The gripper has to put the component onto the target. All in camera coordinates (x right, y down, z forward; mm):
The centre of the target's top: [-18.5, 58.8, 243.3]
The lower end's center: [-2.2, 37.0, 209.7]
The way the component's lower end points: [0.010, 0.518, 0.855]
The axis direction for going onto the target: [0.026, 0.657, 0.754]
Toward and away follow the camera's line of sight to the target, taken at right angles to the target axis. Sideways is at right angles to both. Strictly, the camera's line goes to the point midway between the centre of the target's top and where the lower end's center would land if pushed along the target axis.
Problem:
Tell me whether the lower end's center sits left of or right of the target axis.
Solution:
right
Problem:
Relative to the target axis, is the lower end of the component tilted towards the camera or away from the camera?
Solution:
away
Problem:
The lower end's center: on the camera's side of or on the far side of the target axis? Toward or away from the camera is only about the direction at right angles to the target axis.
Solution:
camera's side
